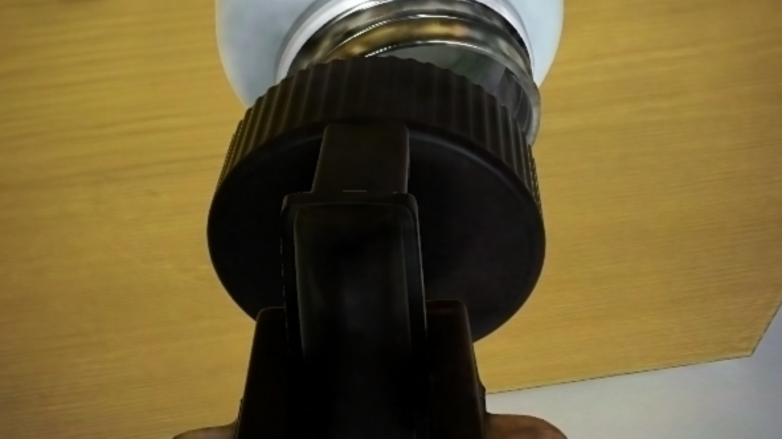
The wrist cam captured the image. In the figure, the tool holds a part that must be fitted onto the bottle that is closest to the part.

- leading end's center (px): (381, 185)
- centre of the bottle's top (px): (418, 139)
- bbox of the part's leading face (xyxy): [228, 53, 535, 290]
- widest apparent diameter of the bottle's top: 251 px
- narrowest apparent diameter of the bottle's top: 176 px
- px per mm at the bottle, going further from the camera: 3.0
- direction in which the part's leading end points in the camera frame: [0.02, -0.66, 0.75]
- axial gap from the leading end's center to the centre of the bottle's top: 13.7 mm
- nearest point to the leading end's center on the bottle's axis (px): (428, 182)
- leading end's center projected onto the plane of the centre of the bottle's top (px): (373, 142)
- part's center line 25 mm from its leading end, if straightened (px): (397, 277)
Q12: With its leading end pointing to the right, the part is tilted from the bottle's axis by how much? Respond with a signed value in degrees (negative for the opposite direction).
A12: +9
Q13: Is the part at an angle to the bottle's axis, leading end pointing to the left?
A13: no
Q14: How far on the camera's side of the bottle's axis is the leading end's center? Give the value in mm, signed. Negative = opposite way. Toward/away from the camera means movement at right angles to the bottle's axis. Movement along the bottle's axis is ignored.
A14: +2.1
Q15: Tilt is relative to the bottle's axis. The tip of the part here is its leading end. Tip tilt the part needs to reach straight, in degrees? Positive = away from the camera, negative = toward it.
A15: -9°
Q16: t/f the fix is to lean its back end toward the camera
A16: false
